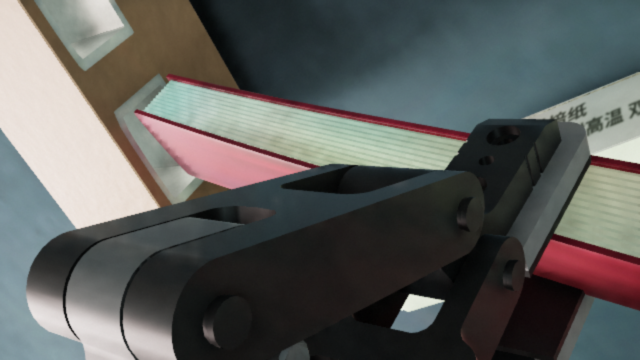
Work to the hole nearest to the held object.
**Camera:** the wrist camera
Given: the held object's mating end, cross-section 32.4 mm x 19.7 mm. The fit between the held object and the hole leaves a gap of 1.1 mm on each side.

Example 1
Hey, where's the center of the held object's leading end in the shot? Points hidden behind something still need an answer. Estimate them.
[179, 126]
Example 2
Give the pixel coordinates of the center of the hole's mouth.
[167, 142]
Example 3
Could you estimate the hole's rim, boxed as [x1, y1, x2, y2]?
[120, 84, 209, 199]
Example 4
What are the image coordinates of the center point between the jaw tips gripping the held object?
[541, 206]
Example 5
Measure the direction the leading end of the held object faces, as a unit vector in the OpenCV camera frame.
[-0.67, -0.17, 0.72]
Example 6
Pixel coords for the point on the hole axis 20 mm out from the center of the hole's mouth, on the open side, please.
[205, 136]
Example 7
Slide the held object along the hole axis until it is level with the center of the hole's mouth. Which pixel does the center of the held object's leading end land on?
[167, 127]
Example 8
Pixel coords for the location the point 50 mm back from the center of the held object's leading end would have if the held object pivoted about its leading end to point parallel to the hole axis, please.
[284, 109]
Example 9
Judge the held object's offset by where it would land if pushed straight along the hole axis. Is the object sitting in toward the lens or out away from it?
out
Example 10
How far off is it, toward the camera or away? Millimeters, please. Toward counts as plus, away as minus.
-1.0 mm
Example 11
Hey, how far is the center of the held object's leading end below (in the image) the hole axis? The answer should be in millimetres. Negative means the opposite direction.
-4.9
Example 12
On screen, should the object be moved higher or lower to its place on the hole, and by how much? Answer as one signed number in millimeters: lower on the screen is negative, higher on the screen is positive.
-4.9 mm
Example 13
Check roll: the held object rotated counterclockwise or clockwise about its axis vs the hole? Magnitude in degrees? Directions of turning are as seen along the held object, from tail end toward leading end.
Counterclockwise, 12 deg
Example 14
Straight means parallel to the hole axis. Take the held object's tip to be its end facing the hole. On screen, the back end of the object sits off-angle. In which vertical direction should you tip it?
Up
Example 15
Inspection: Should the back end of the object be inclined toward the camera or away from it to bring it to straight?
The back end should be inclined 9° away from the camera.
